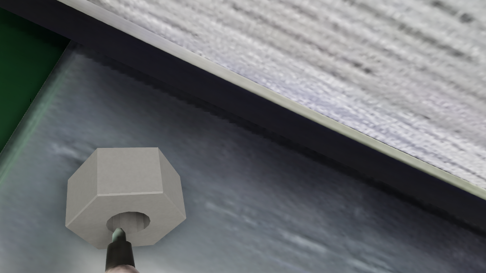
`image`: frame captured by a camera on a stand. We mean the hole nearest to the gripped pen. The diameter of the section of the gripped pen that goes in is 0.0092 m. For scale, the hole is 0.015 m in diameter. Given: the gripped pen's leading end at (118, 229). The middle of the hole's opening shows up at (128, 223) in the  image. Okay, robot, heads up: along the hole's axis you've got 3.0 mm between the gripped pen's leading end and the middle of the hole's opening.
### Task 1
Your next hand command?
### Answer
Move the gripped pen 0.0033 m to the right. Then slide it straight in.
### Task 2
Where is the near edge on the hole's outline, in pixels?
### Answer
(128, 211)
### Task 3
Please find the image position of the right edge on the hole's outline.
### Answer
(150, 221)
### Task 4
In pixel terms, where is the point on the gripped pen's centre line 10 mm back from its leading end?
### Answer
(119, 255)
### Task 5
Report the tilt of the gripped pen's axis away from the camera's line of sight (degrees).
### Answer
61°
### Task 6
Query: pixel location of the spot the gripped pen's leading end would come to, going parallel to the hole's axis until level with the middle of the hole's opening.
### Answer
(118, 221)
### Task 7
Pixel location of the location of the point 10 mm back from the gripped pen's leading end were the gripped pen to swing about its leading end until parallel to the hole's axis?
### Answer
(119, 255)
